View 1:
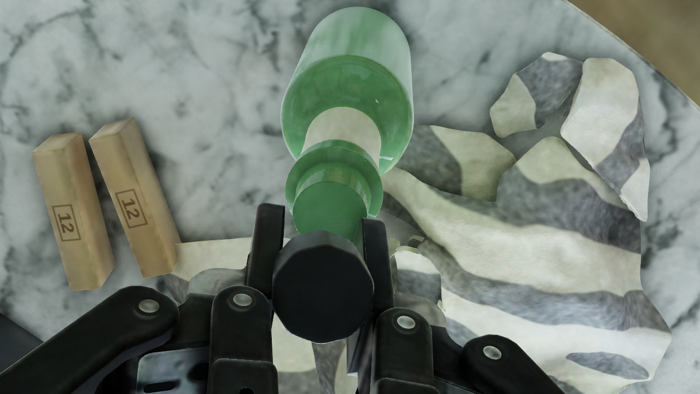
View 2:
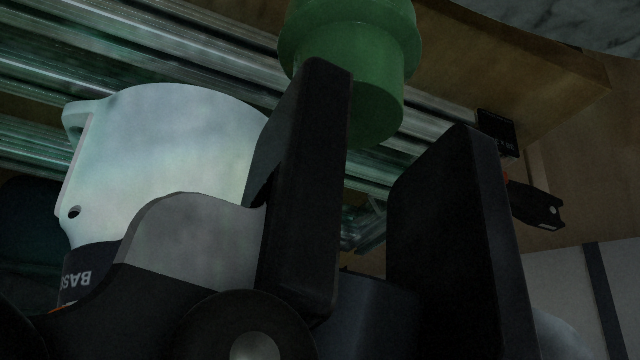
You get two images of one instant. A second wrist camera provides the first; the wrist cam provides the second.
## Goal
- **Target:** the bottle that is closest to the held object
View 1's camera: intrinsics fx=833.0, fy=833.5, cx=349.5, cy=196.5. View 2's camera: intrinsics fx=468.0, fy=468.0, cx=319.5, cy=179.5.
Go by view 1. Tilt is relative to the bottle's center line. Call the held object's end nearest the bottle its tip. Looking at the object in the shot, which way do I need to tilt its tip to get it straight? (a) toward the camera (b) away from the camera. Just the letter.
a
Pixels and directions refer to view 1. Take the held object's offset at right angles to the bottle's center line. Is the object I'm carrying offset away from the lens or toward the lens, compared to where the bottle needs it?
It's offset away from the lens.
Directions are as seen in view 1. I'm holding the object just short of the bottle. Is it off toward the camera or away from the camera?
It's off away from the camera.
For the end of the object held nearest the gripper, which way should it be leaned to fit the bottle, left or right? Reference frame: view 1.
left
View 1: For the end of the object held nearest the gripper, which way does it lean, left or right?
right
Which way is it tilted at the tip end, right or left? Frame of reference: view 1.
left
